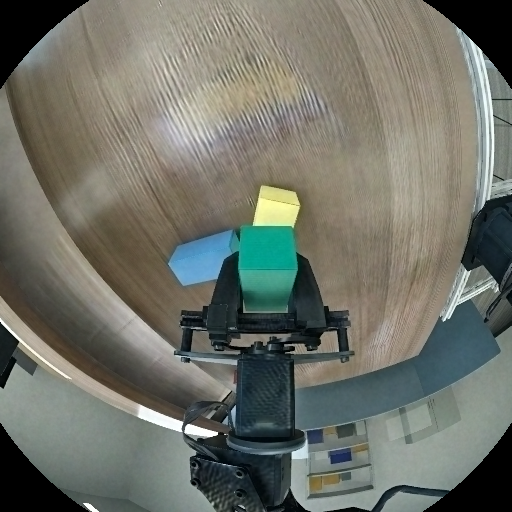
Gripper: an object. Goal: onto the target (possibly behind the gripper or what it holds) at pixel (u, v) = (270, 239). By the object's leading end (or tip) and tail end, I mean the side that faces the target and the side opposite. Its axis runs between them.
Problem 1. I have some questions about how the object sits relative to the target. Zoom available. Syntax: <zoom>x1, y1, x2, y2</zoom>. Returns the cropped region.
<zoom>210, 180, 350, 320</zoom>
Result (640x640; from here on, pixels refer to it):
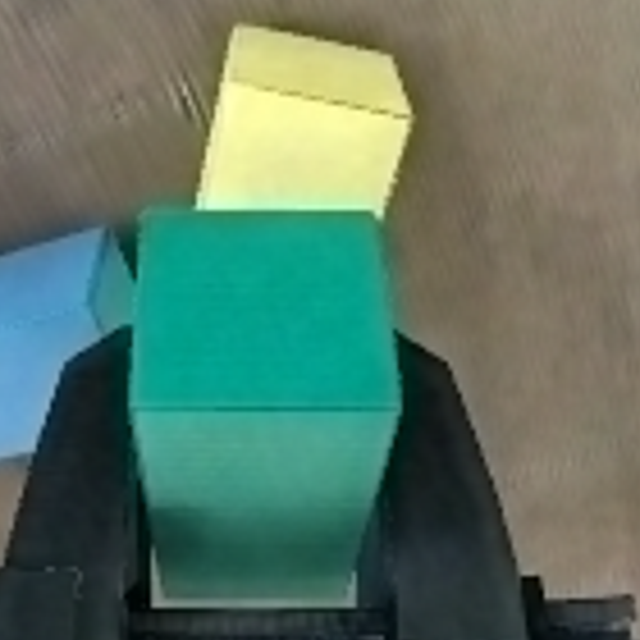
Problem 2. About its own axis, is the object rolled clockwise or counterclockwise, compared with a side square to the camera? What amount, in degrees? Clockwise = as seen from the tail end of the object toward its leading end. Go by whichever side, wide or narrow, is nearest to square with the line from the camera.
1.4° clockwise
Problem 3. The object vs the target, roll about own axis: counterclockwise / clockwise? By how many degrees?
11.3° counterclockwise
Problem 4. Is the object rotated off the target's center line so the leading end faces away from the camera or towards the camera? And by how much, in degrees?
18.7° towards
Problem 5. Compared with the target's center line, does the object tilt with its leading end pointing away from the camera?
no
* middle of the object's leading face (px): (256, 346)
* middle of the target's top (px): (278, 270)
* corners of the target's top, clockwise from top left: (226, 77), (418, 116), (318, 424), (160, 398)
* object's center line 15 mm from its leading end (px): (257, 435)
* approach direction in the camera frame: [0.03, -0.60, 0.80]
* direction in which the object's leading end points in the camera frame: [0.02, -0.82, 0.57]
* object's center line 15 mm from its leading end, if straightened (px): (257, 412)
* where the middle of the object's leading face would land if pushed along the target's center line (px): (255, 280)
